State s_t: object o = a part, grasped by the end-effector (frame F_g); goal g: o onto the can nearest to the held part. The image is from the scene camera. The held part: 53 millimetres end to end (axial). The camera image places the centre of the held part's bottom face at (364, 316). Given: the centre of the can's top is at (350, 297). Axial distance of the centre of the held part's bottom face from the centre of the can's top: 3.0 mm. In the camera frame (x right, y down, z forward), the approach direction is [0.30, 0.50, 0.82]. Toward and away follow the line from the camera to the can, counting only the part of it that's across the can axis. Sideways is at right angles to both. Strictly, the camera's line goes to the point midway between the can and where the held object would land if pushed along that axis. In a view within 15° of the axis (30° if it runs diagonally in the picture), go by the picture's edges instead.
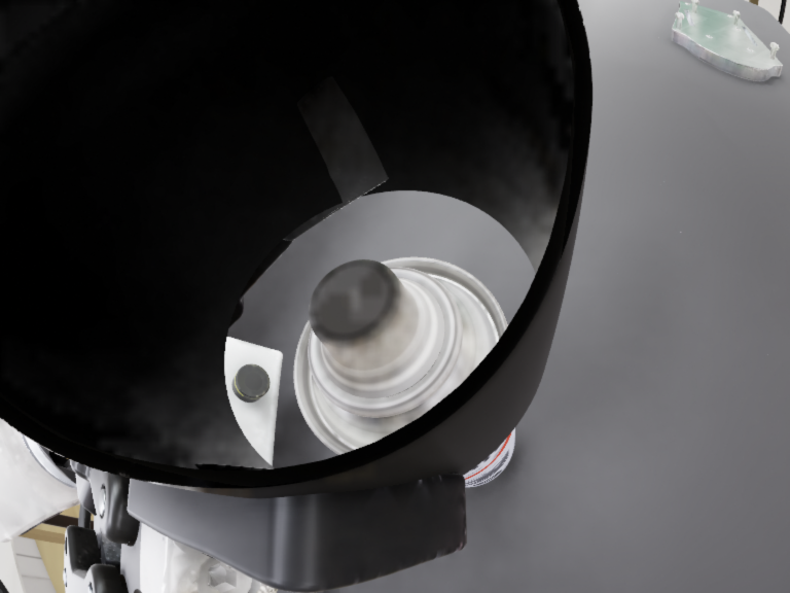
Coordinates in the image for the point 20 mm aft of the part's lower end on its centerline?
(302, 229)
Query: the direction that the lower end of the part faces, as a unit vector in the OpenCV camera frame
[0.26, 0.49, 0.83]
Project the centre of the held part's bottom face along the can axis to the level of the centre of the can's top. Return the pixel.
(371, 325)
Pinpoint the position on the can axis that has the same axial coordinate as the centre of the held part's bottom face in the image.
(343, 288)
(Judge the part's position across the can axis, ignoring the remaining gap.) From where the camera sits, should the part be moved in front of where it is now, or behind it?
behind
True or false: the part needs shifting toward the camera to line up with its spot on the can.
False
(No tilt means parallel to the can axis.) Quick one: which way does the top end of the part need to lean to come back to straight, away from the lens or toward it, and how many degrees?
Away from the lens, 2°
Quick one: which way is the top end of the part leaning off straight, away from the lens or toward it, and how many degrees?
Toward the lens, 2°
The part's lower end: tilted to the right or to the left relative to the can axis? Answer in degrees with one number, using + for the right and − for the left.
-1
